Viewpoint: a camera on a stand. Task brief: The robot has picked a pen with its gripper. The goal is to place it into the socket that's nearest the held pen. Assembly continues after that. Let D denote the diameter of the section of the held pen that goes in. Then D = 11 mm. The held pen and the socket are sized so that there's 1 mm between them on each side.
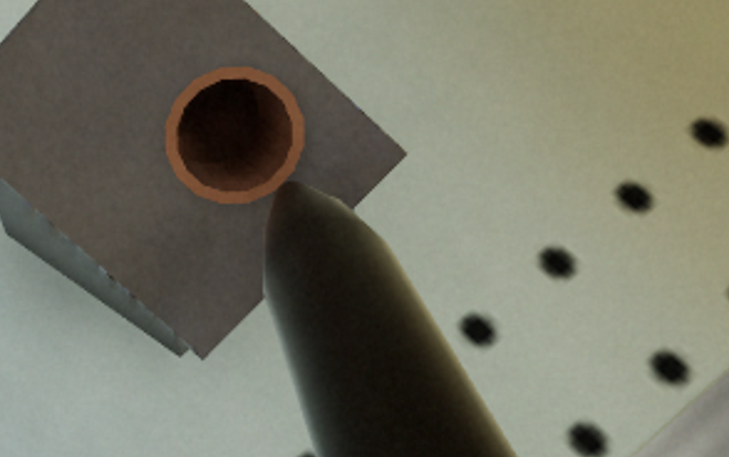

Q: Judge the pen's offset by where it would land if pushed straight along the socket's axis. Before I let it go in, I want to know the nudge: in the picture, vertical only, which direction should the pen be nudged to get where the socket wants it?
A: Up

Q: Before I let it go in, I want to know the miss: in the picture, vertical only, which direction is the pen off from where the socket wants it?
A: Down

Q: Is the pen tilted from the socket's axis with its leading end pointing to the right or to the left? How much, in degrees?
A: right, 1°

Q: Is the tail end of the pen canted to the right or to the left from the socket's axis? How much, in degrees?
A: left, 1°

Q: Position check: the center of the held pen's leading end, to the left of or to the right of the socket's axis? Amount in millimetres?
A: right, 2.9 mm

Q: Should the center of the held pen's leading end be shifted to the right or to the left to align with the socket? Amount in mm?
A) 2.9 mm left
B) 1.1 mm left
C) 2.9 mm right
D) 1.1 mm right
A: A

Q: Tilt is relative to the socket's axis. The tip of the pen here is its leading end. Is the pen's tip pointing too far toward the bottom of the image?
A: No
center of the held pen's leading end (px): (291, 195)
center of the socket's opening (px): (234, 136)
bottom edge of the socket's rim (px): (232, 192)
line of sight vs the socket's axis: 12°

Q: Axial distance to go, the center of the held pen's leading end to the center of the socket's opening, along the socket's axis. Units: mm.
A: Unclear when looking along the axis: about 14 to 28 mm. A look from the side would help.
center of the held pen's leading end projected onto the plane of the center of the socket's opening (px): (258, 166)
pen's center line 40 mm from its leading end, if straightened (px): (424, 311)
